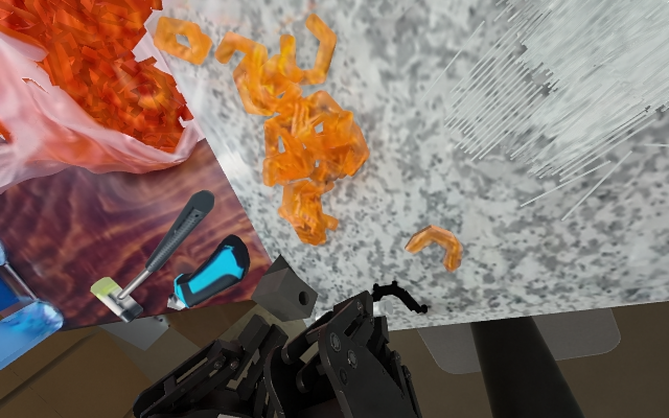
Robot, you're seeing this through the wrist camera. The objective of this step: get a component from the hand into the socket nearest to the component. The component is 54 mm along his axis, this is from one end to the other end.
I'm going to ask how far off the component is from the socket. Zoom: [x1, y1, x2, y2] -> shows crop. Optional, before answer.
[250, 270, 360, 380]
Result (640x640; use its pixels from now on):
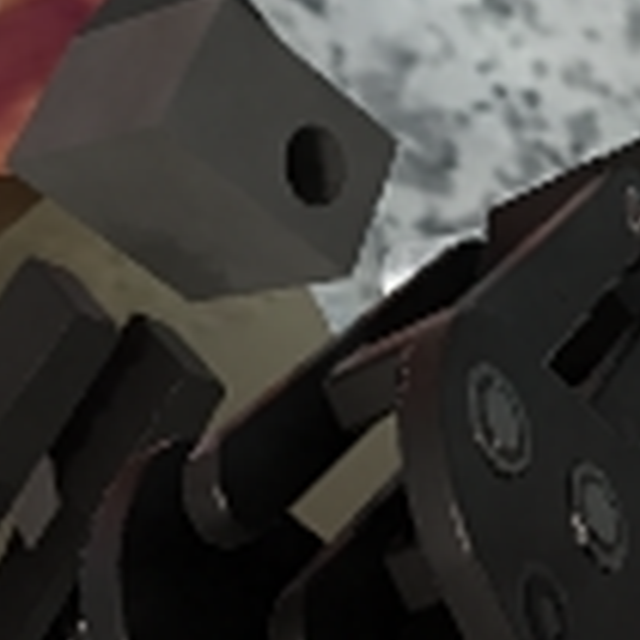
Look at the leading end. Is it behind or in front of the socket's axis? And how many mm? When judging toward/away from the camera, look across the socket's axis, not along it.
In front, 3.2 mm
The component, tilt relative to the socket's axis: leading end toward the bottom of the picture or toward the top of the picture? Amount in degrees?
Unclear from this view: probably between 5° up and 30° down. A closer look or another angle would help.
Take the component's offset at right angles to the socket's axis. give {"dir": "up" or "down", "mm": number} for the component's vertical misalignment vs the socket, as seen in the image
{"dir": "down", "mm": 14.8}
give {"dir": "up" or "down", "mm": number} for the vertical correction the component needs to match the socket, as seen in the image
{"dir": "up", "mm": 14.8}
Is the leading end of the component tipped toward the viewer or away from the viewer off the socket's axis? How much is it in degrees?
Unclear from this view: somewhere between 13° toward and 22° away. I'd look again from closer, or from another side.
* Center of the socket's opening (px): (315, 165)
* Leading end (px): (405, 280)
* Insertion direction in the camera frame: [-0.73, 0.34, 0.59]
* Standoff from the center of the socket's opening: 16.2 mm
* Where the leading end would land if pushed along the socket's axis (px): (312, 293)
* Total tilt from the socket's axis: 2°
